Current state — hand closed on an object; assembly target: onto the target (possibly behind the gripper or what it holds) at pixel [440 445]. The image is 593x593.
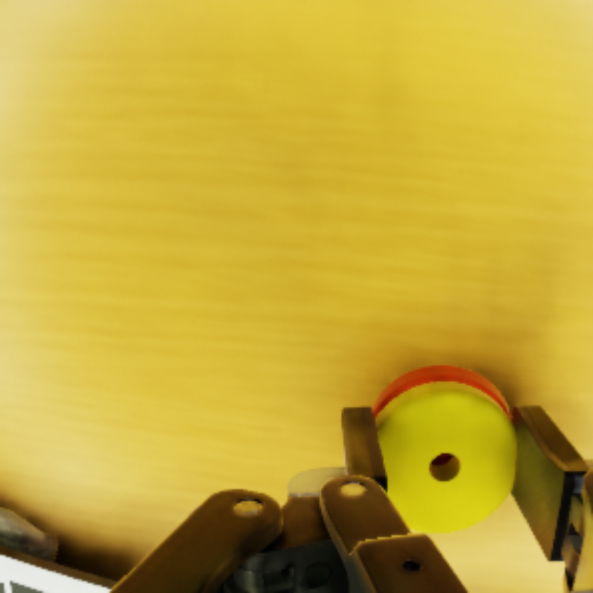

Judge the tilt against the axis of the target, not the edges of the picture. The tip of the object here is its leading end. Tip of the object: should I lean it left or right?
Right.
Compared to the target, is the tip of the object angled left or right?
Left.
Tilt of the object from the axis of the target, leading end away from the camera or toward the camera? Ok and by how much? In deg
away, 7 degrees
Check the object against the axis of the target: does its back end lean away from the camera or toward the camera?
toward
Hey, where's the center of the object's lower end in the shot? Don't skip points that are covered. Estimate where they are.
x=438, y=452
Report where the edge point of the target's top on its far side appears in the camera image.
x=444, y=505
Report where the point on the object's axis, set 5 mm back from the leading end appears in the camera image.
x=442, y=460
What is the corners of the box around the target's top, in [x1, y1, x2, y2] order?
[366, 379, 513, 506]
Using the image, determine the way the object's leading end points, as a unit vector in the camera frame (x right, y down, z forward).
[-0.02, -0.22, 0.98]
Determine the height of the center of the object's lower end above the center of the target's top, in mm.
3.3 mm
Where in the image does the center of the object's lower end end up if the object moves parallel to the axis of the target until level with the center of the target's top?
x=438, y=445
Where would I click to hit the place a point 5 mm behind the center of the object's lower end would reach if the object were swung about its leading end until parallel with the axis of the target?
x=439, y=462
